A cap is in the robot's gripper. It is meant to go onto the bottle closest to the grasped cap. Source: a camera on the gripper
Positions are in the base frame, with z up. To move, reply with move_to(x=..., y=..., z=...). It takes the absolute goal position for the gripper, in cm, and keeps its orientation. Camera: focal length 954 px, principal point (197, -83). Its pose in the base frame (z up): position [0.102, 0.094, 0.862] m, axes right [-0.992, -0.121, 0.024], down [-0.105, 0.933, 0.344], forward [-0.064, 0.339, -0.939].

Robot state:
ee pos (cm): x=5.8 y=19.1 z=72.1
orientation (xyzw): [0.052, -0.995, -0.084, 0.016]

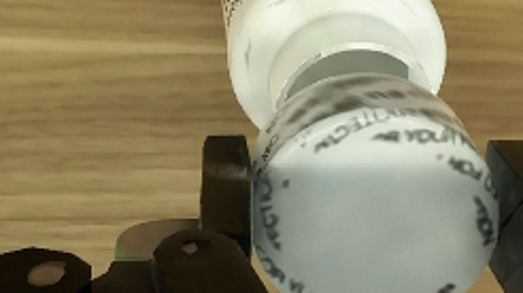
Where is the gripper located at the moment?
x=5.8 y=19.1 z=72.1

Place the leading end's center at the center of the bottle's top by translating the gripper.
move_to(x=5.6, y=19.0, z=70.4)
